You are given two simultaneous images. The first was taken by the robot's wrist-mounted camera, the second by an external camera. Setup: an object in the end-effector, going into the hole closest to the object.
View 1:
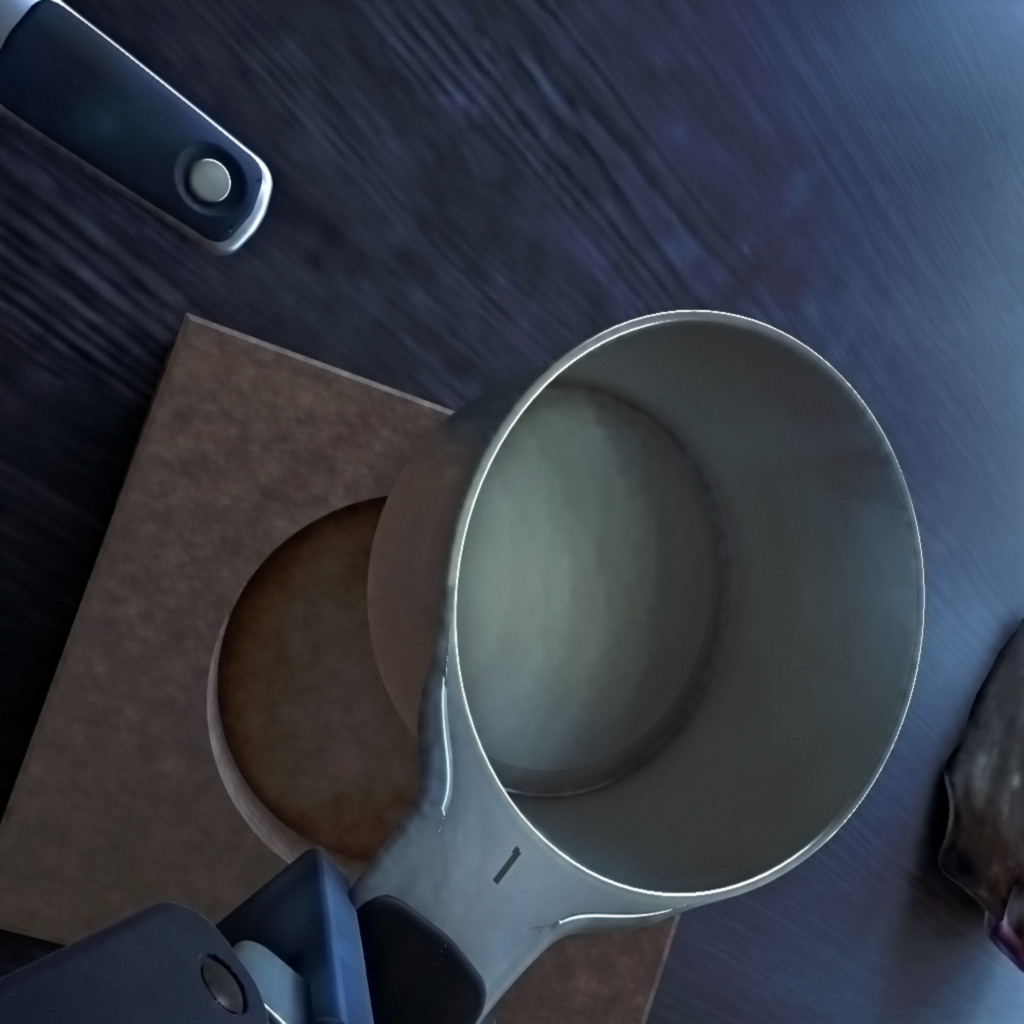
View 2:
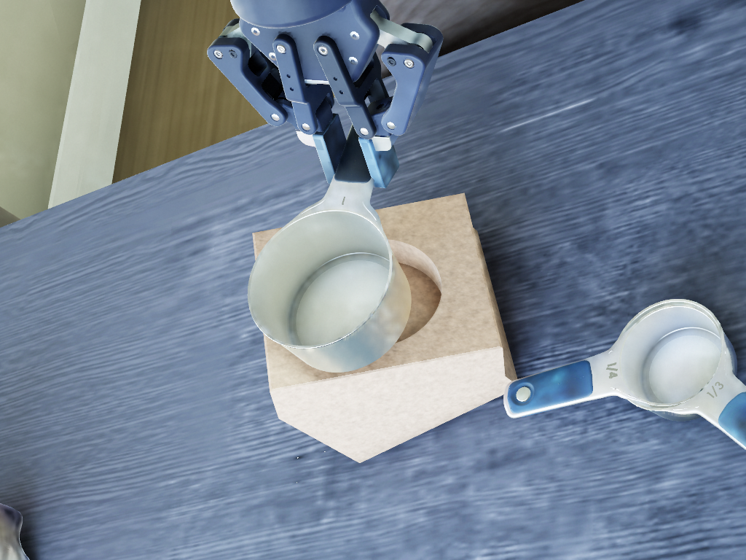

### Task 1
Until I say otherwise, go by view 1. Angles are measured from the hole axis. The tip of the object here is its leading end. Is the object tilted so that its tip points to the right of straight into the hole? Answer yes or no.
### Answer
no
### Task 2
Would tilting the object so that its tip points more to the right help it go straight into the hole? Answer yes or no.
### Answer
yes
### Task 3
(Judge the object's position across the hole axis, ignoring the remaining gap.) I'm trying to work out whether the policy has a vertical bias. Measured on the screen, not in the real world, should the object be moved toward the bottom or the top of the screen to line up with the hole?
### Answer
Bottom
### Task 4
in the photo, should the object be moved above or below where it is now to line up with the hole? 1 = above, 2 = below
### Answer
2
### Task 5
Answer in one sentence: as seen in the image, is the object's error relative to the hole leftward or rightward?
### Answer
Its error is rightward.
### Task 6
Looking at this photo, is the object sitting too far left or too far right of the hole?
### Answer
It's sitting too far right.
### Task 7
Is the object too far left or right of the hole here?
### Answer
right
